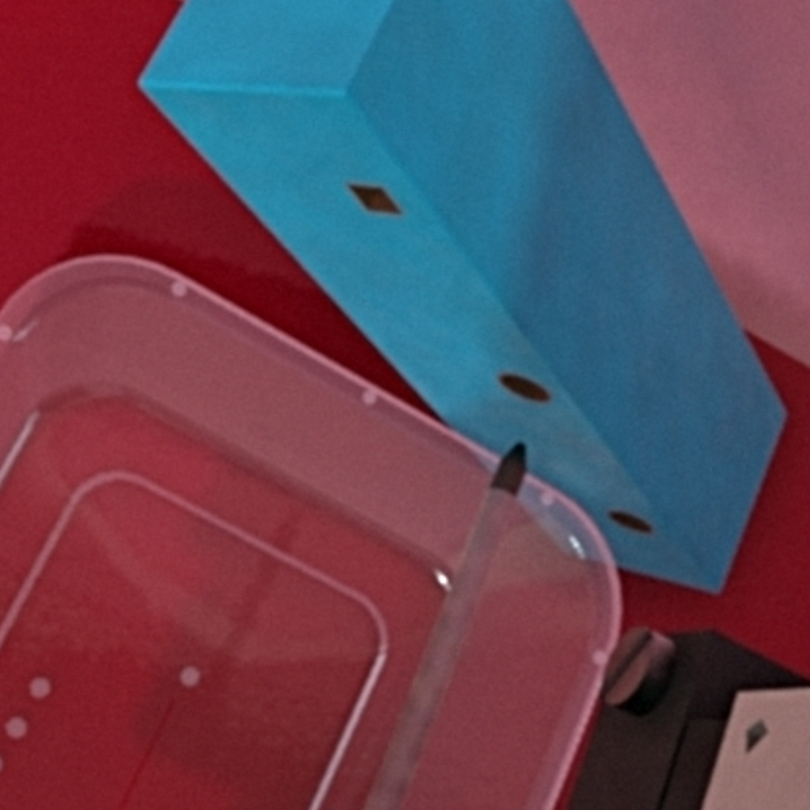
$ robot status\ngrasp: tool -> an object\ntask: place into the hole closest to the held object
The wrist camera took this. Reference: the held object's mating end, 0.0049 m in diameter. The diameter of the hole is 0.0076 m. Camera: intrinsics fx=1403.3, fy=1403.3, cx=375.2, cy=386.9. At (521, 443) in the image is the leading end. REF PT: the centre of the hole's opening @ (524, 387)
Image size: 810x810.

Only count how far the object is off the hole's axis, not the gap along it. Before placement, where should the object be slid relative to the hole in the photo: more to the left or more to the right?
It should be slid more to the left.

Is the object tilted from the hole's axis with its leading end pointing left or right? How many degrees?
left, 2°

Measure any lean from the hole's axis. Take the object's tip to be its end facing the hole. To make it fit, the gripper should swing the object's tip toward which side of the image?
Right

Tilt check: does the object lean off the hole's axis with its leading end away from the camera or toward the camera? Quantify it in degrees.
away, 3°

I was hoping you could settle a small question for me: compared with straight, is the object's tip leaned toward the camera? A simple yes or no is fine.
No

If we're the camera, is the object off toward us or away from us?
away from us

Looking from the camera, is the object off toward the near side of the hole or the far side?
Far side
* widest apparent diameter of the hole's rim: 49 px
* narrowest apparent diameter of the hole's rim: 17 px
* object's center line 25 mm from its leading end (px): (466, 587)
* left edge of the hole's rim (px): (501, 377)
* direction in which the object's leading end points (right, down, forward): [0.37, -0.85, 0.37]
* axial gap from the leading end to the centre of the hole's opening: 5.8 mm
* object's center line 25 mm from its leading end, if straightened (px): (458, 587)
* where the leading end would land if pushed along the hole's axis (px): (535, 411)
